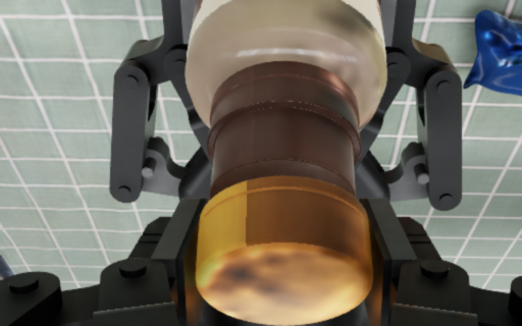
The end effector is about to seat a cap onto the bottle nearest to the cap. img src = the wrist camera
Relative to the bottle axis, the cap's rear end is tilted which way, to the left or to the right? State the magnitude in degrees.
Right, 1°

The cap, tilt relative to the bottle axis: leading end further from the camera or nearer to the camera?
Further

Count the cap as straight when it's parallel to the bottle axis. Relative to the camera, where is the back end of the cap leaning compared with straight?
Toward the camera

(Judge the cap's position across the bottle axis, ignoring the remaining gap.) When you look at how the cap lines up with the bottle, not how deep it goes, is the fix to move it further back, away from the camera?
No
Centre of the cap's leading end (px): (283, 227)
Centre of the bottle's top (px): (282, 202)
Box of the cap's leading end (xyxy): [199, 175, 368, 268]
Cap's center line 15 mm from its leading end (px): (283, 284)
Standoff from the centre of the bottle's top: 5 mm
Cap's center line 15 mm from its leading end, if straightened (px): (282, 285)
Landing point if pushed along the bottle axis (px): (283, 209)
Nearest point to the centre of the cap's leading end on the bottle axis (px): (281, 219)
